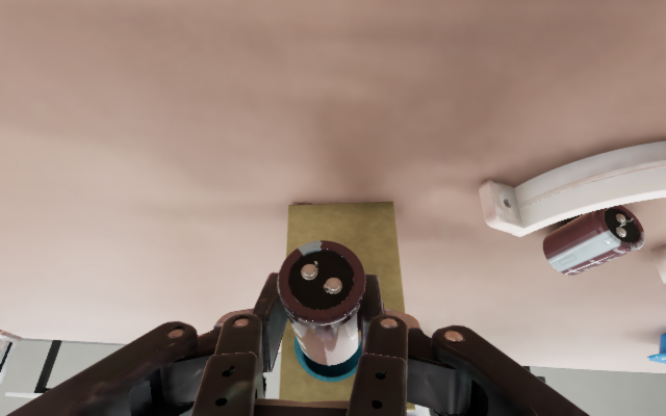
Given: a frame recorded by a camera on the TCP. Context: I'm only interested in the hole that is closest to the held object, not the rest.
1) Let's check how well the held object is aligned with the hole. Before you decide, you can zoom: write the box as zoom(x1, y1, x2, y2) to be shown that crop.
zoom(210, 216, 410, 416)
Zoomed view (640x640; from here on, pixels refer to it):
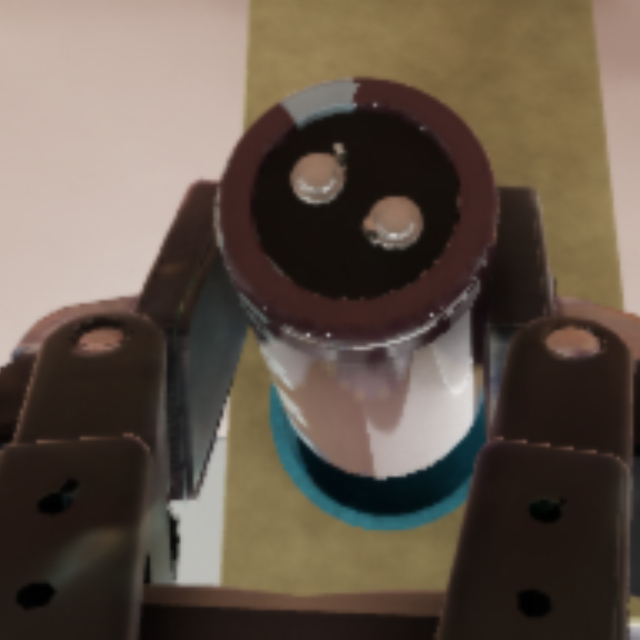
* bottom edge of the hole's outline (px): (388, 516)

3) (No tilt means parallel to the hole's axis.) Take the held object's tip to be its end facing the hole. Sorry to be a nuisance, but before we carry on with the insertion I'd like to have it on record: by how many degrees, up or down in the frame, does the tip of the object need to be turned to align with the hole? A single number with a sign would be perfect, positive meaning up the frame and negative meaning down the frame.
+5.7°
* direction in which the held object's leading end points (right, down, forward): [0.04, 0.57, 0.82]
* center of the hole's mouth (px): (388, 400)

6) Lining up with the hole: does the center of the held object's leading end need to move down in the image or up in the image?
down

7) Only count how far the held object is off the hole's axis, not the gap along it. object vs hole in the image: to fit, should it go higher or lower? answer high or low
low
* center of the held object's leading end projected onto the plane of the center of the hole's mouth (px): (387, 387)
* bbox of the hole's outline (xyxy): [282, 293, 494, 516]
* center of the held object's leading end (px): (383, 370)
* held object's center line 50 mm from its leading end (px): (361, 235)
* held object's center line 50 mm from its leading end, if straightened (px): (357, 278)
